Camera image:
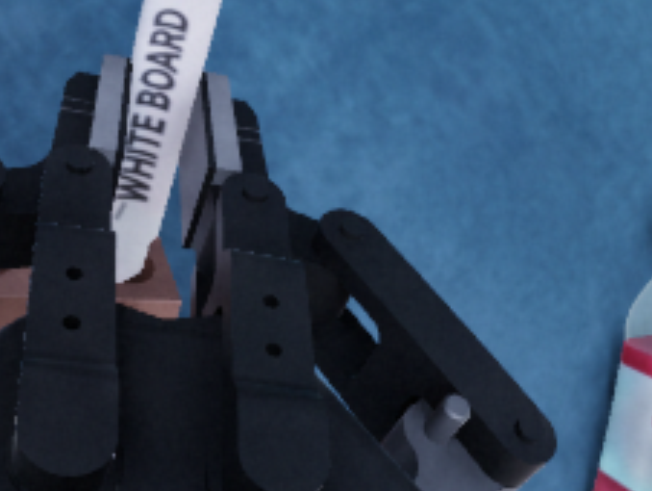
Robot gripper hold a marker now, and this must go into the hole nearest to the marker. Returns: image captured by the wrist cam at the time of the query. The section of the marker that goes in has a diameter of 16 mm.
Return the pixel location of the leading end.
[116, 274]
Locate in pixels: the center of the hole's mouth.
[125, 264]
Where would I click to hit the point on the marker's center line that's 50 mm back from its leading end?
[151, 127]
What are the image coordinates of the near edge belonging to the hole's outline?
[121, 282]
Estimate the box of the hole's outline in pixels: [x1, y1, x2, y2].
[96, 245, 154, 283]
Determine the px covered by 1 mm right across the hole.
3.5
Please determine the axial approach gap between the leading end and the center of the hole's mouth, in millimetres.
1.2 mm
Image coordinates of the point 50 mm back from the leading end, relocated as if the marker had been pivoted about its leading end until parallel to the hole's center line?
[153, 114]
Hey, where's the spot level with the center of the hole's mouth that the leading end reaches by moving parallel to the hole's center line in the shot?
[115, 278]
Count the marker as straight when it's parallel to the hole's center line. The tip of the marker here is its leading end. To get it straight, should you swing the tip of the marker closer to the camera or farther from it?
closer
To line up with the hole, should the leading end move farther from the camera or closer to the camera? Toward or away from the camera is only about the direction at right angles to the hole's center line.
farther
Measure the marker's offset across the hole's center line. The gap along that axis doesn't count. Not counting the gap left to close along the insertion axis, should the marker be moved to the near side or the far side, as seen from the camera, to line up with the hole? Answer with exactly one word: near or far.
far
